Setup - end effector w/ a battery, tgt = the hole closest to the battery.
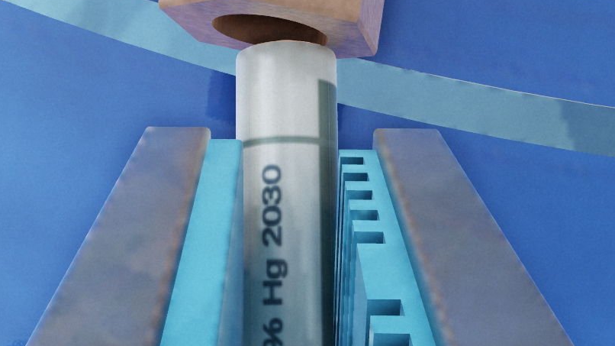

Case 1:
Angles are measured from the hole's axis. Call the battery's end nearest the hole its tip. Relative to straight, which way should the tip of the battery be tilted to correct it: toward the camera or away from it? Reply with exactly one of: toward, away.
toward
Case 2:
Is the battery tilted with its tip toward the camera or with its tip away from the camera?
It's tilted 4° with its tip away from the camera.
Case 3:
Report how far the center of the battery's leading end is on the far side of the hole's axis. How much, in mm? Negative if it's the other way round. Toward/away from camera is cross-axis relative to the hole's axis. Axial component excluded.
+1.8
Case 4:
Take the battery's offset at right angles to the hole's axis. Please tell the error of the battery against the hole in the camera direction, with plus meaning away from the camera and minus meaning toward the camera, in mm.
+1.8 mm
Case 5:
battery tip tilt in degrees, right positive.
-9
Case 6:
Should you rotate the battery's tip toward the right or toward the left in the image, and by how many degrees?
Toward the right, 9°
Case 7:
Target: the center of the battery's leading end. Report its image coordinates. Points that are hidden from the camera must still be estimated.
(285, 44)
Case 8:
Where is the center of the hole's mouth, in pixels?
(270, 32)
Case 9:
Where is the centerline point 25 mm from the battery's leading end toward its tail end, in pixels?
(288, 289)
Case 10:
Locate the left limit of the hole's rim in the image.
(211, 23)
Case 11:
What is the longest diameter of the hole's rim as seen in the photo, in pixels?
118 px
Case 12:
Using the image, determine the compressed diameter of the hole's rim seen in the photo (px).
31 px
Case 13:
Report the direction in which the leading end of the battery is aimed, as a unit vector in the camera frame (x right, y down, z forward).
[-0.01, -0.99, 0.15]
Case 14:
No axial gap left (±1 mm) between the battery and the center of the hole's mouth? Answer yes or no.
yes
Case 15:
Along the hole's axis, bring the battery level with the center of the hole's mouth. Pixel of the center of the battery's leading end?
(286, 40)
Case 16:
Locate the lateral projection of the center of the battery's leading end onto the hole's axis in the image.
(269, 37)
